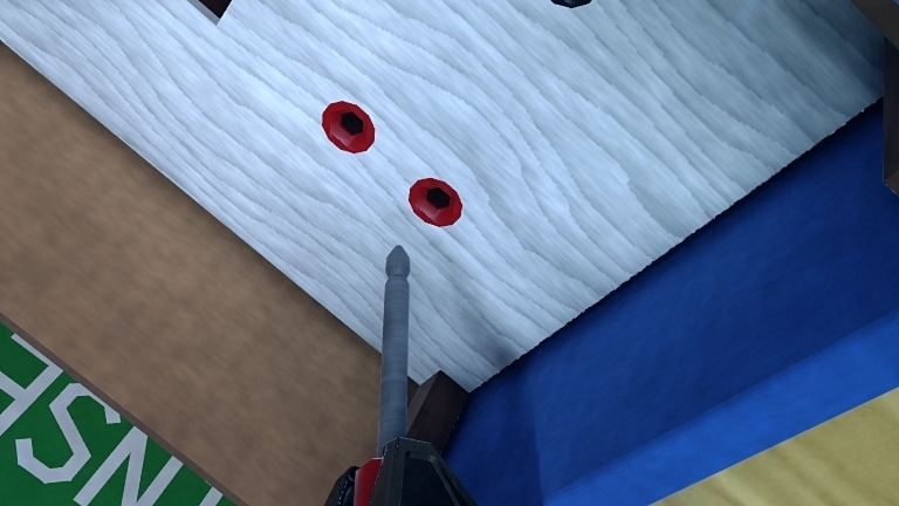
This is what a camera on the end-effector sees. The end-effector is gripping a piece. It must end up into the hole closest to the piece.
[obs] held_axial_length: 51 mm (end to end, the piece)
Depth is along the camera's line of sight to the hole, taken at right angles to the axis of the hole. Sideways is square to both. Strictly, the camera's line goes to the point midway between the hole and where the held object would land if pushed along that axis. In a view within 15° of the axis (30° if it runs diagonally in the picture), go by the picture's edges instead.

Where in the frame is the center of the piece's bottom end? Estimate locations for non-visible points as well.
(398, 247)
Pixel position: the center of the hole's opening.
(435, 202)
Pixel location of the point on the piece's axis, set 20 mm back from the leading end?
(395, 349)
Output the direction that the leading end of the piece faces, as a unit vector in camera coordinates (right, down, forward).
[-0.01, -0.77, 0.64]
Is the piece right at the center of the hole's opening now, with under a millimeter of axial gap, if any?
no
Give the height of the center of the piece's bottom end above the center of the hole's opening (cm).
1.54
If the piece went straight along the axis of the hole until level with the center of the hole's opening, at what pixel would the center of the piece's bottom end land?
(431, 198)
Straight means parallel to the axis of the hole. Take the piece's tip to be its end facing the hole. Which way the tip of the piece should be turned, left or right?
It should be turned to the right.
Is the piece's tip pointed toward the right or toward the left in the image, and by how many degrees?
Toward the left, 24°
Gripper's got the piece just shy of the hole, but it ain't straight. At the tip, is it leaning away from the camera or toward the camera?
Toward
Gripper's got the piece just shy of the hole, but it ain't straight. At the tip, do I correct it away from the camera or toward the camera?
Away
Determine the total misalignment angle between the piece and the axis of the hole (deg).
24
